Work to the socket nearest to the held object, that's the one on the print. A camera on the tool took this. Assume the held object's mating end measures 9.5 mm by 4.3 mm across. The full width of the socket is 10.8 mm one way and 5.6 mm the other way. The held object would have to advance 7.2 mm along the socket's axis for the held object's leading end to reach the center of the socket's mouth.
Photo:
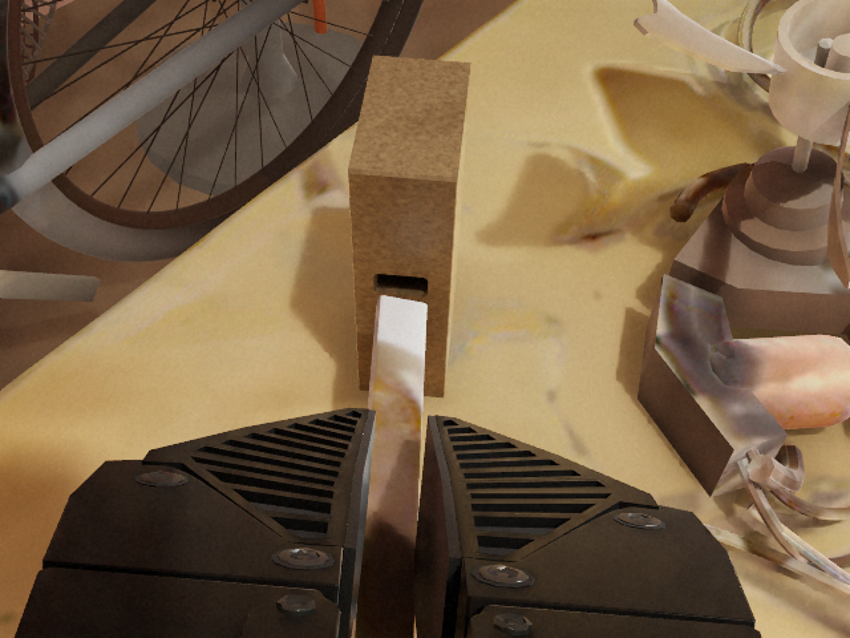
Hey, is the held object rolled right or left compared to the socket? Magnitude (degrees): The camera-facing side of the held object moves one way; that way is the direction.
Right, 13°

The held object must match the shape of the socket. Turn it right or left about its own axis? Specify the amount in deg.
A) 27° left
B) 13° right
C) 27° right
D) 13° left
D

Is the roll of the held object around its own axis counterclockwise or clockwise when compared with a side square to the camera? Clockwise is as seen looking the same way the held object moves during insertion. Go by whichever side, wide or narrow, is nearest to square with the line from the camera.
Clockwise

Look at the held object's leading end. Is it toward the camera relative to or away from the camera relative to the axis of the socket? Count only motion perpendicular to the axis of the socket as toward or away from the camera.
Toward

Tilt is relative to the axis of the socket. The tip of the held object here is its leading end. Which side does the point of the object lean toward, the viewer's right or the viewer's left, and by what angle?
The viewer's left, 4°

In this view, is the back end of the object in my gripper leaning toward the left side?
No

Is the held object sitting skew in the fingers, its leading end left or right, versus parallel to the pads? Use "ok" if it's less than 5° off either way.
ok

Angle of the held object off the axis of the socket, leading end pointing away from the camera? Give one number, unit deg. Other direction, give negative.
-2

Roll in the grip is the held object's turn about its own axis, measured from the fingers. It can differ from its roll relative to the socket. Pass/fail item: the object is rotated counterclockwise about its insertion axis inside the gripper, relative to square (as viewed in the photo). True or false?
False

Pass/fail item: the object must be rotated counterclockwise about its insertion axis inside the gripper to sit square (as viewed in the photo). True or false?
True
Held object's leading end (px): [401, 305]
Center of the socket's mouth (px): [400, 285]
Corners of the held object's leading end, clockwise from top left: [379, 294], [428, 303], [422, 316], [375, 308]
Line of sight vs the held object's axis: 51°
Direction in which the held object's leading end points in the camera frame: [0.03, -0.79, 0.62]
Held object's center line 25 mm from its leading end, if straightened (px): [385, 413]
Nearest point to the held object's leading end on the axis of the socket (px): [396, 312]
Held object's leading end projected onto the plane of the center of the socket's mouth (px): [405, 278]
